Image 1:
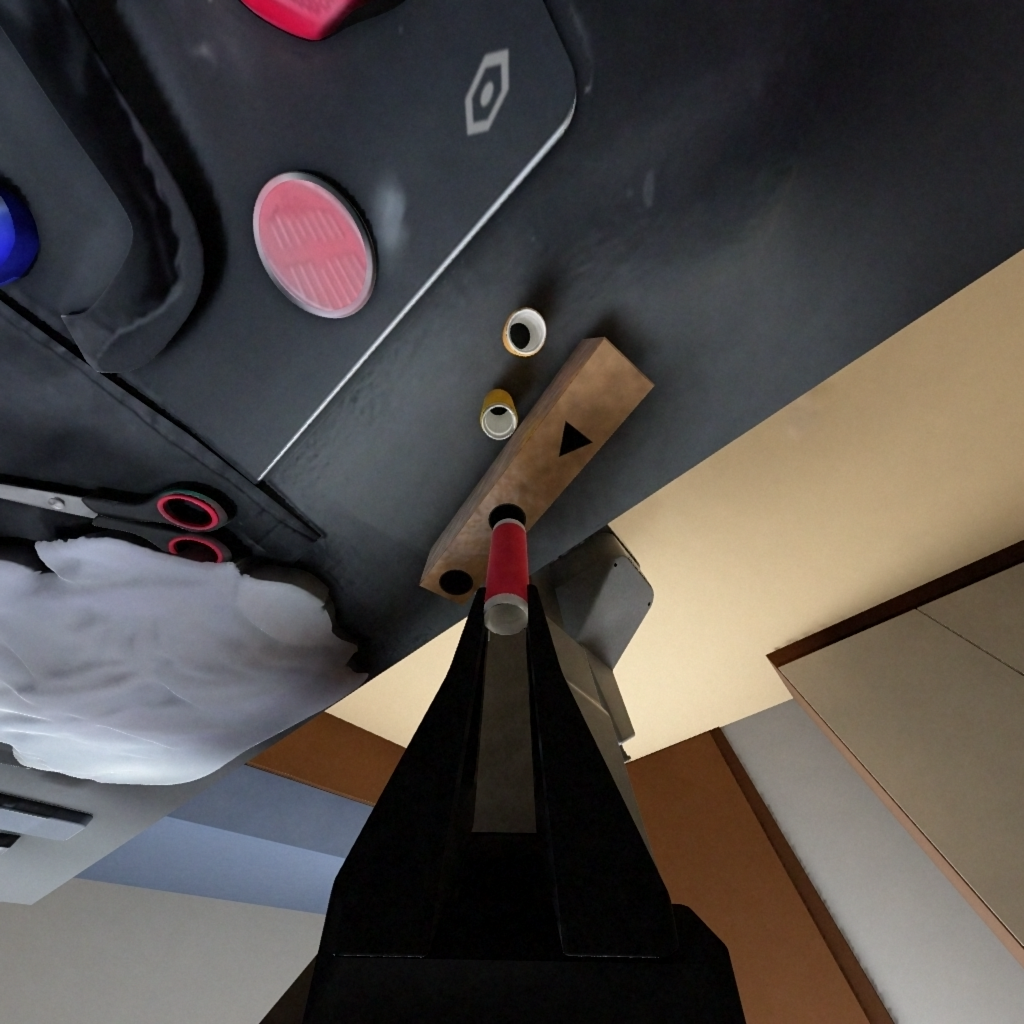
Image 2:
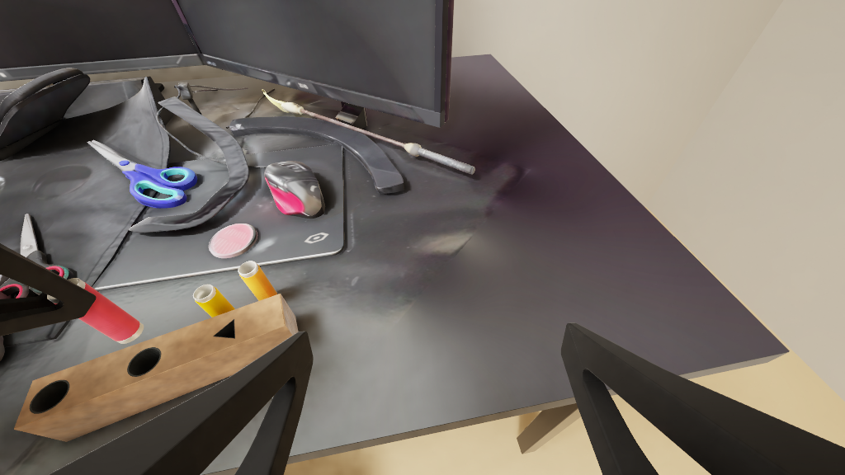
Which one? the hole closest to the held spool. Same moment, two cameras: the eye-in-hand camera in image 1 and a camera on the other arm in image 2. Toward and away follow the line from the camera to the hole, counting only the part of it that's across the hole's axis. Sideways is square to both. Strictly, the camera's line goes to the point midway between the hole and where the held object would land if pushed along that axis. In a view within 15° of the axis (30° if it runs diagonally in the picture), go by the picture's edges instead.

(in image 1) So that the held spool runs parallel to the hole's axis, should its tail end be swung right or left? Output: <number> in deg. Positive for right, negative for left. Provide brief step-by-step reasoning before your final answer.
Leading end at (509, 532)
50 mm back along its center line: (506, 604)
If it were straight, that would be at (514, 604)
The difference has a component of 7.5 px left
At about 2.69 px/mm, that's 7.5 / 2.69 = 2.8 mm
Its tail end leans asin(2.8 / 50) = 3° that way, so its leading end points right
Answer: 3
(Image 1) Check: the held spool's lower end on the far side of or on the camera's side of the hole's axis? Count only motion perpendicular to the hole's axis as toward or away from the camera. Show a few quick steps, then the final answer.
Image 1: leading end at (509, 532), hole at (507, 520)
Image 2: leading end at (131, 333), hole at (144, 361)
Let g be the gap along the axis, d the offset away from image 1's camera, and s the offset to the right in image 1
s ≈ 0.6 mm
In image 1 it looks 6.3 mm out along the axis: 0.5 g + 0.86 d = 6.3
In image 2 it looks 20.7 mm out along the axis: 0.71 g + 0.04 d - 0.7 s = 20.7
Solving: g = 30.3 mm, d = -10.3 mm
Answer: Camera's side
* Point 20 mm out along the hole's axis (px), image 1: (508, 537)
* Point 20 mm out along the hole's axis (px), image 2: (126, 351)
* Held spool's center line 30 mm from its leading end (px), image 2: (99, 312)
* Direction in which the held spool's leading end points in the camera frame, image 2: [0.07, 0.70, 0.71]
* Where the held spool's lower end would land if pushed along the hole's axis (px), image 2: (157, 350)
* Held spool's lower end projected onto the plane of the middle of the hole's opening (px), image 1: (507, 505)
